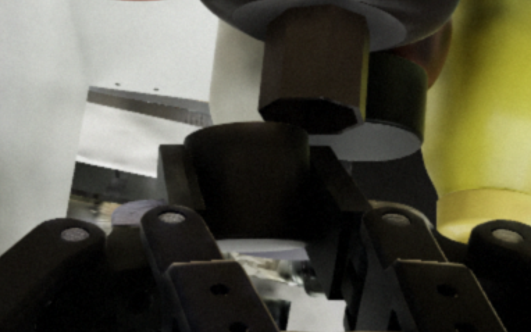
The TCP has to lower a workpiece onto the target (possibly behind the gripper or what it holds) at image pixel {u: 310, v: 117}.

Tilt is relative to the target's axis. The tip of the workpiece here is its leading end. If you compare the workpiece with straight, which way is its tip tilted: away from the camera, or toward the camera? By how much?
Toward the camera, 5 degrees
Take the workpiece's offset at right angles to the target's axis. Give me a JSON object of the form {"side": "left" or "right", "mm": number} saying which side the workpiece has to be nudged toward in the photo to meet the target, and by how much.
{"side": "right", "mm": 15}
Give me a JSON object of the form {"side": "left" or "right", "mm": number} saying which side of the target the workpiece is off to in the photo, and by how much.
{"side": "left", "mm": 15}
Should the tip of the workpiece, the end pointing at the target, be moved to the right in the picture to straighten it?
Yes
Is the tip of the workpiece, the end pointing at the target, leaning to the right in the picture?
No
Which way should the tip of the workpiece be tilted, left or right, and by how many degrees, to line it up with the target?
Right, 7 degrees
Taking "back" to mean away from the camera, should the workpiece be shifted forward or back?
forward
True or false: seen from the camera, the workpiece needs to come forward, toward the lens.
True
